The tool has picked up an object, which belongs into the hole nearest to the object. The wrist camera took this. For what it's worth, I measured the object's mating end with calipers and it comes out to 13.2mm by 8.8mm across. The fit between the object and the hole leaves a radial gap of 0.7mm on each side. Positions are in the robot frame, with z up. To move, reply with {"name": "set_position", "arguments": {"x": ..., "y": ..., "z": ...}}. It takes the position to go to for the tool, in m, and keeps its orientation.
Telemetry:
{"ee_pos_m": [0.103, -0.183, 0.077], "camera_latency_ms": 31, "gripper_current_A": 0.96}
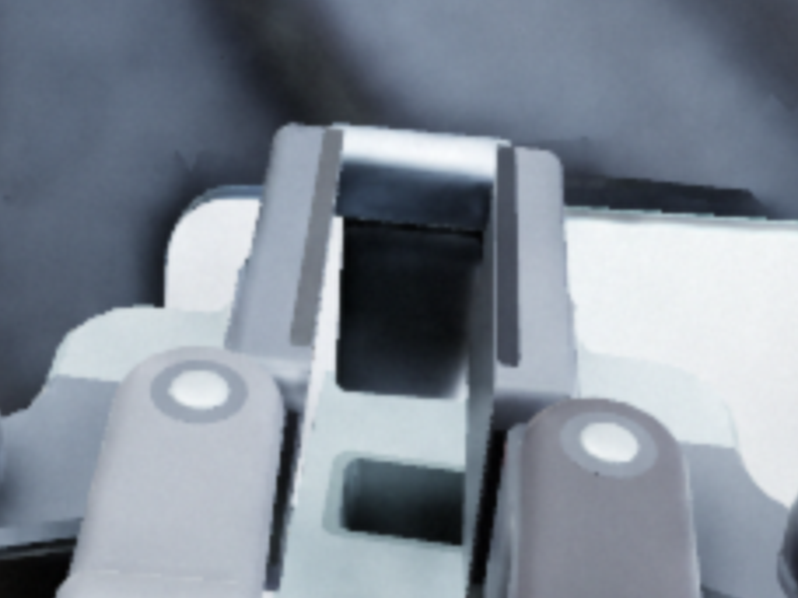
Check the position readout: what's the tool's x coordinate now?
0.103 m
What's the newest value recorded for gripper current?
0.96 A
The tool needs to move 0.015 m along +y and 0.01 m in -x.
{"name": "set_position", "arguments": {"x": 0.093, "y": -0.168, "z": 0.077}}
